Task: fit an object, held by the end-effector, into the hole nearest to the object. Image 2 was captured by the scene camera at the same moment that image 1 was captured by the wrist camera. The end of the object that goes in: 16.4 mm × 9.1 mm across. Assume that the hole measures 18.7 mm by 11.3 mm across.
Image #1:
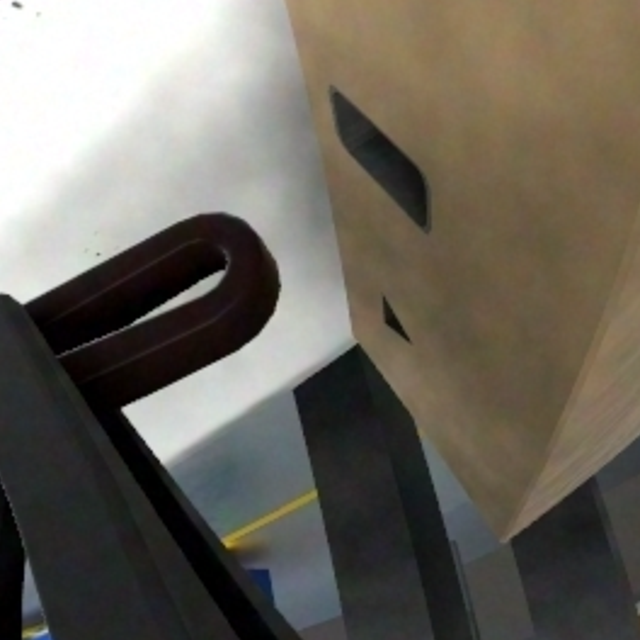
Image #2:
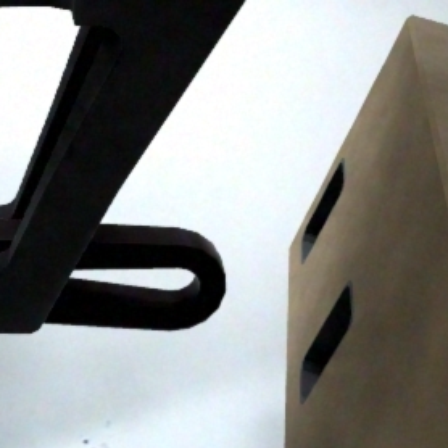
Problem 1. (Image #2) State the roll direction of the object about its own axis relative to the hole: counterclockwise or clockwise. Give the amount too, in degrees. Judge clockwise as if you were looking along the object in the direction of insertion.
Counterclockwise, 7.3°
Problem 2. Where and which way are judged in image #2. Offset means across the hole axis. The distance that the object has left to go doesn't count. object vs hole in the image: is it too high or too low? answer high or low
high
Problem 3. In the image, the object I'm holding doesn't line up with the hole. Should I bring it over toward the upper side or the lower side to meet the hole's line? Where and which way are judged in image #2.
lower
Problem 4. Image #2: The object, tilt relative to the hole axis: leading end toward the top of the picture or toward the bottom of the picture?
Up
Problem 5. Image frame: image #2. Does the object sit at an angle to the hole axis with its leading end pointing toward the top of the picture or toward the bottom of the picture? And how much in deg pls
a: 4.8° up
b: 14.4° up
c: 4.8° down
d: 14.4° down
b
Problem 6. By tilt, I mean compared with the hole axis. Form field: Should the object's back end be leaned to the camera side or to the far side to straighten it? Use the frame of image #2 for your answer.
The back end should be leaned 1.6° to the far side.
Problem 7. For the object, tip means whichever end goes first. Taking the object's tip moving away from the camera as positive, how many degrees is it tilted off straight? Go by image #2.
1.6°
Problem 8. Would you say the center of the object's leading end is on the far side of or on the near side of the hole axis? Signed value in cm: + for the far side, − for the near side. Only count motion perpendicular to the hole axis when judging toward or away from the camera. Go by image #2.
-0.06
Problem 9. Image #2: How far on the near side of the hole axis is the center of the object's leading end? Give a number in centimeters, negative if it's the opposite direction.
0.06
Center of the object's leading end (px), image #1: (269, 250)
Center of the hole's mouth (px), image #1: (379, 158)
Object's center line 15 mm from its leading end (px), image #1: (155, 310)
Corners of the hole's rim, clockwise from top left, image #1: (330, 84), (425, 175), (427, 234), (341, 144)
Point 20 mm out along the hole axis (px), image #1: (244, 243)
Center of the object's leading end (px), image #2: (224, 282)
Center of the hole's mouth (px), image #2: (325, 343)
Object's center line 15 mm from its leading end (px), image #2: (132, 277)
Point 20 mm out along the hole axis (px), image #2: (206, 306)
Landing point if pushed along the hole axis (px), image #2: (335, 317)
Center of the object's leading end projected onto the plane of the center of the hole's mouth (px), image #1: (398, 167)
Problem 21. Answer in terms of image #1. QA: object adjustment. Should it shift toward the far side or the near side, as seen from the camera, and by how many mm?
Far side, 4.1 mm
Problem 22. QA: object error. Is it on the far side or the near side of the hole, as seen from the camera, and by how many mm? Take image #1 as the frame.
Near side, 4.1 mm
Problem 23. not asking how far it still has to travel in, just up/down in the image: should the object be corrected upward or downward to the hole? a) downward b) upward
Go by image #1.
b
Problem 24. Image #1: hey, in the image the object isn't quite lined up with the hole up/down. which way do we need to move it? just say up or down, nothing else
up
